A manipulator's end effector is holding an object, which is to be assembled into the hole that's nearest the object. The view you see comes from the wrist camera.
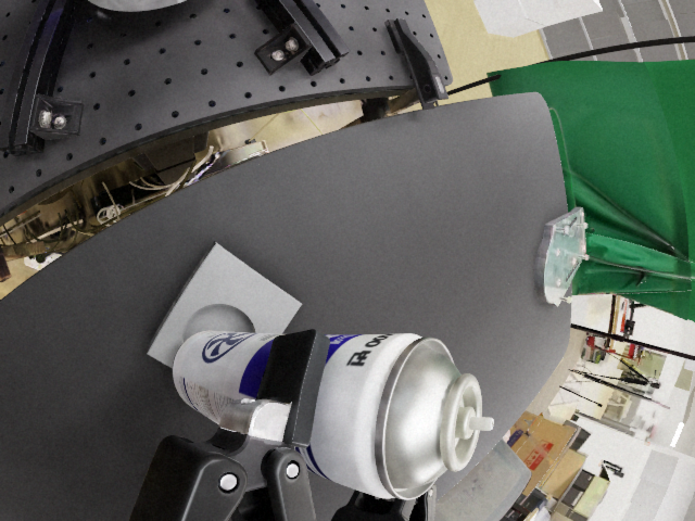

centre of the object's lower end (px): (209, 371)
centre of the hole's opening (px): (219, 340)
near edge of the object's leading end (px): (197, 333)
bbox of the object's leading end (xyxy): [171, 332, 242, 409]
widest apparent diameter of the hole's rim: 74 px
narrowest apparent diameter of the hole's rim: 70 px
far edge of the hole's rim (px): (226, 374)
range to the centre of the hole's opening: 25.0 cm
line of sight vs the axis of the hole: 22 degrees
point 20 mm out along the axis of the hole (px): (222, 350)
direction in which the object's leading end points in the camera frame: [-0.76, 0.16, 0.62]
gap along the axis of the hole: 25 mm
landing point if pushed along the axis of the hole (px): (206, 357)
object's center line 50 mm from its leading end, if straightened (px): (216, 409)
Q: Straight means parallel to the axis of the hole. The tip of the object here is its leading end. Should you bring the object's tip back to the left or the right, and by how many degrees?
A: The right, 23°
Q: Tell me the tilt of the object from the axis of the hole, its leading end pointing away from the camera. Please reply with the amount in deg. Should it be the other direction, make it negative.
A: 15
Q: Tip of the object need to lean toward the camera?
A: Yes
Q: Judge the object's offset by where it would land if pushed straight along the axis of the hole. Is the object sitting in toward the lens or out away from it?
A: out
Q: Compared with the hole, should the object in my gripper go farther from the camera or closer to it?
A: It should go closer to the camera.
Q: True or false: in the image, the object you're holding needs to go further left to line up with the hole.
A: False
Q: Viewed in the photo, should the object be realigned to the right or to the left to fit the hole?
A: Right
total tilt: 27 degrees
